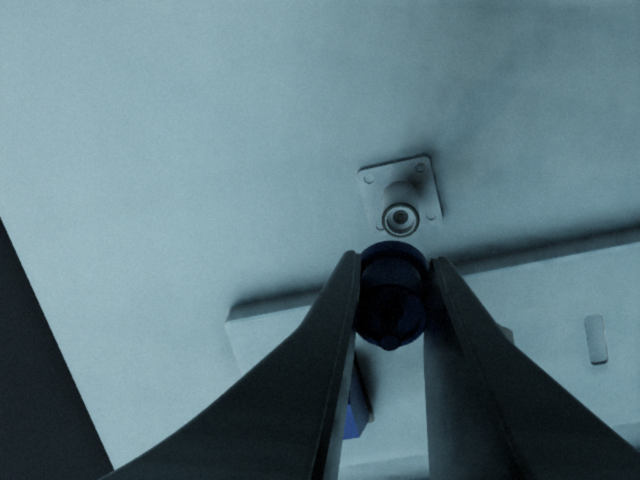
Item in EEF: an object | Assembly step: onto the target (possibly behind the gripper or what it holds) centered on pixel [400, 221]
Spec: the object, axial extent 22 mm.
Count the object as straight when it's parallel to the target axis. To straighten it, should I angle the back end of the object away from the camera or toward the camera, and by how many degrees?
Toward the camera, 5.7 degrees
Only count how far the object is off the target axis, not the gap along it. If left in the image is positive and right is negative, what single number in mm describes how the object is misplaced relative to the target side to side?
+2 mm
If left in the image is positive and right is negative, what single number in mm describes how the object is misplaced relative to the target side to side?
+2 mm
